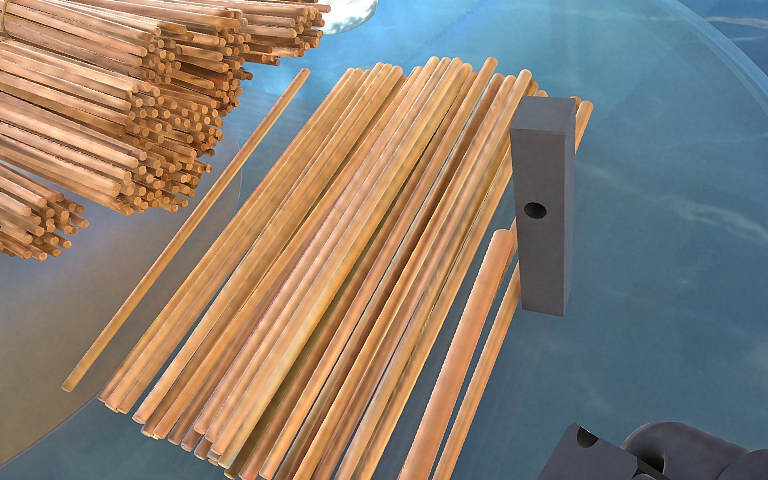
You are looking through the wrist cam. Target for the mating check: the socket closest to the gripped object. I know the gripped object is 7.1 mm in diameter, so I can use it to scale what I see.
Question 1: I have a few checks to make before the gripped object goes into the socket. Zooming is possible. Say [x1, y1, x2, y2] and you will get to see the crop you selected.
[450, 150, 590, 290]
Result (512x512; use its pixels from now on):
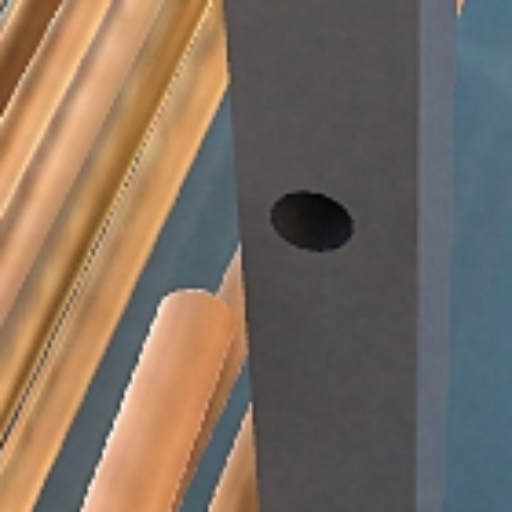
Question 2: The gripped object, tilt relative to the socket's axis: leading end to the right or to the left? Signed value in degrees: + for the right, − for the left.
1
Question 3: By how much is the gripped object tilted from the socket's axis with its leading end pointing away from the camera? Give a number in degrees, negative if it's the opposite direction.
0
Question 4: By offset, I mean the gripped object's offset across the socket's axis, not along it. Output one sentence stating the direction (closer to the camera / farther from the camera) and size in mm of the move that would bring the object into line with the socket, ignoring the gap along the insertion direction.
Move it 2.1 mm closer to the camera.
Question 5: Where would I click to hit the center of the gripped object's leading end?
(199, 313)
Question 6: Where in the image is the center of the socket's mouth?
(311, 222)
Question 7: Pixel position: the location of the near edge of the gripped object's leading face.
(206, 288)
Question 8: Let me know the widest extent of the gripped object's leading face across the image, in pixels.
78 px
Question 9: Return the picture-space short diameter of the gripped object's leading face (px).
51 px
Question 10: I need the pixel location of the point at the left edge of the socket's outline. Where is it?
(270, 209)
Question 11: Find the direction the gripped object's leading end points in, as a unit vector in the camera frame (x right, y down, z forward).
[0.38, -0.71, 0.59]
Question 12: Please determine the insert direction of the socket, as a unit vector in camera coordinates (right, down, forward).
[0.37, -0.72, 0.59]
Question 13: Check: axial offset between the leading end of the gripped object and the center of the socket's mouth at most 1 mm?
no
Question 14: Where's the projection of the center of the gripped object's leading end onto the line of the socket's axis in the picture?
(278, 323)
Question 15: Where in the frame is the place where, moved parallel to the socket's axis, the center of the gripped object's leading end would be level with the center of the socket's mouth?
(234, 213)
